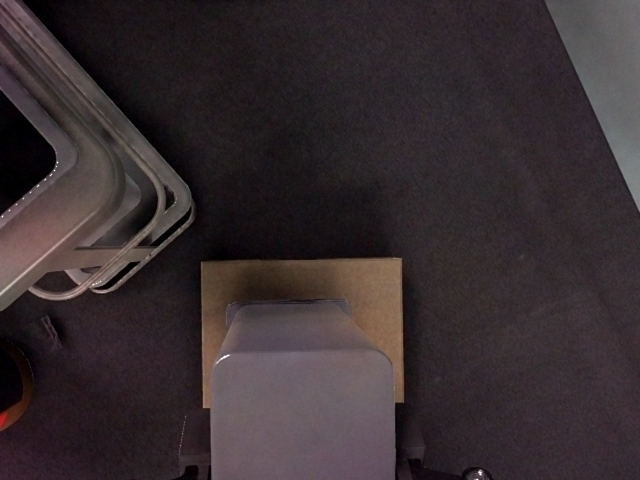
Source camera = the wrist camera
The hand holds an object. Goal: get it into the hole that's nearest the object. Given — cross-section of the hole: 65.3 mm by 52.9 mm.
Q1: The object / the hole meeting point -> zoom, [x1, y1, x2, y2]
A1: [130, 200, 410, 480]
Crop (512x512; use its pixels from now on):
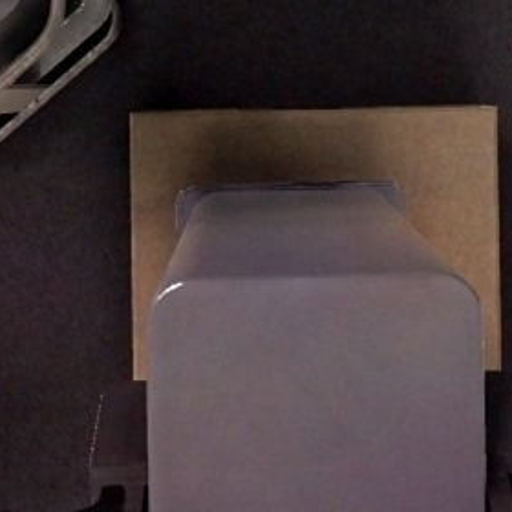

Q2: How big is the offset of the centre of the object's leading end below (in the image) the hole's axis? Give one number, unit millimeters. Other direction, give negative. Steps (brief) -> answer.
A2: Leading end at [293, 323], hole at [287, 317]
Gap along the axis ≈ 20.9 mm
Pushed straight in, it lands at [290, 306]
Its miss has a component of 10.7 px toward the top of the picture
Scale that way ≈ 4.15 px/mm
Offset = 10.7 / 4.15 = 2.6 mm
Answer: -2.6

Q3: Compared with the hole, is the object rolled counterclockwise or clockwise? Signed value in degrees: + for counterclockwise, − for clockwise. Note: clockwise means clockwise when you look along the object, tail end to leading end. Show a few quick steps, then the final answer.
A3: Across its leading end, its midline runs from [178, 326] to [406, 320]
Matched to the hole, that would run from [178, 327] to [406, 320]
So it's rolled about 0°
Answer: 0

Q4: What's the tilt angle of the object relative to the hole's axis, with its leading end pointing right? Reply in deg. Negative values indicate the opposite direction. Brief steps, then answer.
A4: Leading end at [293, 323]
50 mm back along its center line: [300, 376]
If it were straight, that would be at [302, 376]
The difference has a component of 1.9 px left
At about 5.45 px/mm, that's 1.9 / 5.45 = 0.3 mm
Its tail end leans asin(0.3 / 50) = 0° that way
Answer: 0

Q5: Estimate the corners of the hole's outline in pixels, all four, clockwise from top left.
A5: [175, 184], [394, 179], [399, 448], [179, 457]

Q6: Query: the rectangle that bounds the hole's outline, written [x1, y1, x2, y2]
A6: [175, 179, 399, 457]

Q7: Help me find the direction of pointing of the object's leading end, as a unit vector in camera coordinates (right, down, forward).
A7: [-0.07, 0.01, 1.00]

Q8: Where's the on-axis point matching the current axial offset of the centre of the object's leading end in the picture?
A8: [290, 335]
